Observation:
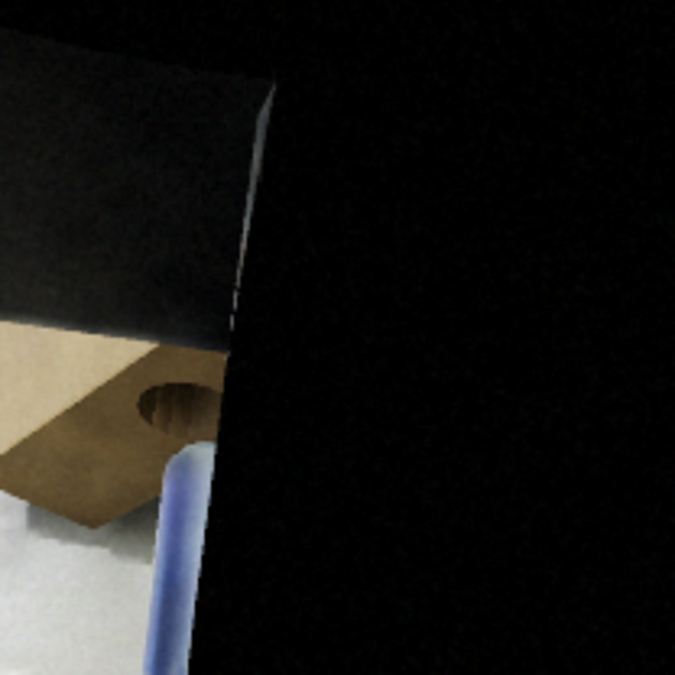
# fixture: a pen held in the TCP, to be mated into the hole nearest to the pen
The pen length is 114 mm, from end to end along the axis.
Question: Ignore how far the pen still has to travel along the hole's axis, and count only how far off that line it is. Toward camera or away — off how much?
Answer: 1.4 mm toward the camera.
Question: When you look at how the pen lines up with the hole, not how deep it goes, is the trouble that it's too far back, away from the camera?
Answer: No
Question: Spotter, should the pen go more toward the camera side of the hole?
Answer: No
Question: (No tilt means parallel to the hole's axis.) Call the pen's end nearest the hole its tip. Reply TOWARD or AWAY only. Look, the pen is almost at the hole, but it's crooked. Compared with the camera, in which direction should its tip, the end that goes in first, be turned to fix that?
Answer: TOWARD
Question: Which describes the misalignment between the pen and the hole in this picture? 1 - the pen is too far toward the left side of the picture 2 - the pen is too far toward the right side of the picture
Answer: 2
